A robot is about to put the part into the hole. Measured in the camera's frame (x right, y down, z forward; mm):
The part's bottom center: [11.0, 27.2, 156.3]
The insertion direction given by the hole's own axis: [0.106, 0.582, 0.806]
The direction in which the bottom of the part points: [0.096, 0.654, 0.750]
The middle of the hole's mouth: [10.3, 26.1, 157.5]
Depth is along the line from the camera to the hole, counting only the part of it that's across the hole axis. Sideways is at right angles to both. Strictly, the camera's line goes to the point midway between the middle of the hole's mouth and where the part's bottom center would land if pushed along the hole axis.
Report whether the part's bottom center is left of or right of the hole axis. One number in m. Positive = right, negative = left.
0.0006
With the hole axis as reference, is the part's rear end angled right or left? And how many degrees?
Right, 1 degree
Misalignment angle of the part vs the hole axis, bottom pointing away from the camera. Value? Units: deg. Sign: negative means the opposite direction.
-5
